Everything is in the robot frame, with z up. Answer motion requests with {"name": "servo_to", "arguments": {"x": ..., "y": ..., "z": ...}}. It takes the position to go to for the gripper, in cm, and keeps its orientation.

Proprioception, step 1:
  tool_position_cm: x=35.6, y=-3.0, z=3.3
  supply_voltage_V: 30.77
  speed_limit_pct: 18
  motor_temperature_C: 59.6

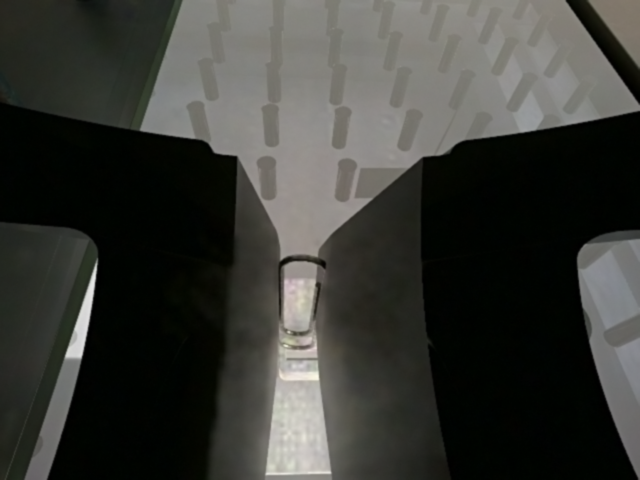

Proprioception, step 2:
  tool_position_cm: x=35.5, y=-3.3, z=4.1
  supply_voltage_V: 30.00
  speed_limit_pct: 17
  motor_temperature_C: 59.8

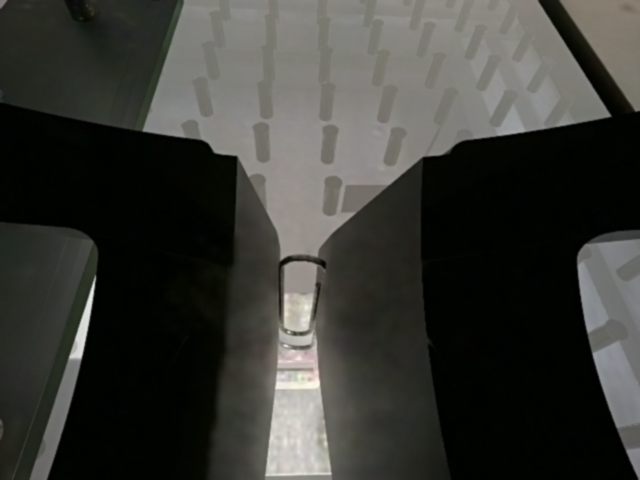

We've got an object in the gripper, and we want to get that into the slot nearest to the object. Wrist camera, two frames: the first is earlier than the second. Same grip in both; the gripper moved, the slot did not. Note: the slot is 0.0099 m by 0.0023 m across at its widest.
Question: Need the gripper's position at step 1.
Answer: x=35.6, y=-3.0, z=3.3
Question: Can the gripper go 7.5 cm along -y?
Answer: {"name": "servo_to", "arguments": {"x": 35.5, "y": -10.8, "z": 4.1}}
